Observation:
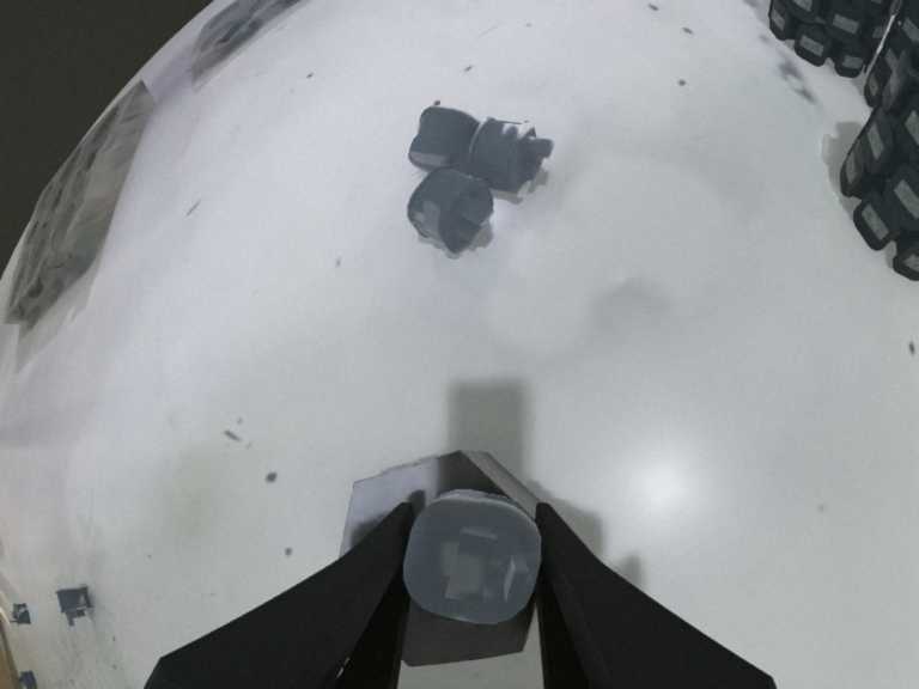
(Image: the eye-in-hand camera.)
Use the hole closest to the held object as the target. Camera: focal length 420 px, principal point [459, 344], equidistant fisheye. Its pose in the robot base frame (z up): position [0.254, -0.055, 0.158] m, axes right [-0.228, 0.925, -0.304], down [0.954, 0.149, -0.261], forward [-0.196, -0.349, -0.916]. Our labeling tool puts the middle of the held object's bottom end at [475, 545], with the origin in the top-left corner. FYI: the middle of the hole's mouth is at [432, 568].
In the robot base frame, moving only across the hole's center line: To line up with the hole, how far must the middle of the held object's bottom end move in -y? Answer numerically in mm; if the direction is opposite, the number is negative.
13.1
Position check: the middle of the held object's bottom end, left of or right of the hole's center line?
right
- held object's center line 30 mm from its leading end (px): [469, 575]
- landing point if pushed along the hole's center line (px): [482, 540]
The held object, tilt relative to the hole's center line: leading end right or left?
left
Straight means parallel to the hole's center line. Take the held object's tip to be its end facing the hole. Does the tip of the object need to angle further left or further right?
Further right
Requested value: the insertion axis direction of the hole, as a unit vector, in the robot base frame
[0.00, 0.00, -1.00]
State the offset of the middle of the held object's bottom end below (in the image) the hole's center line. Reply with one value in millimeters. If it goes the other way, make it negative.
-10.3
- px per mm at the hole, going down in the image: 3.0
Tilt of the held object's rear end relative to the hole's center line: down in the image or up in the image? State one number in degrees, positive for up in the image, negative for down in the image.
-1
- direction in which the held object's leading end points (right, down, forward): [0.07, 0.25, 0.96]
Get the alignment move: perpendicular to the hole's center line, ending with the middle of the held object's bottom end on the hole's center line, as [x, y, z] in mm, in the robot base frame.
[13.8, -13.1, 0.0]
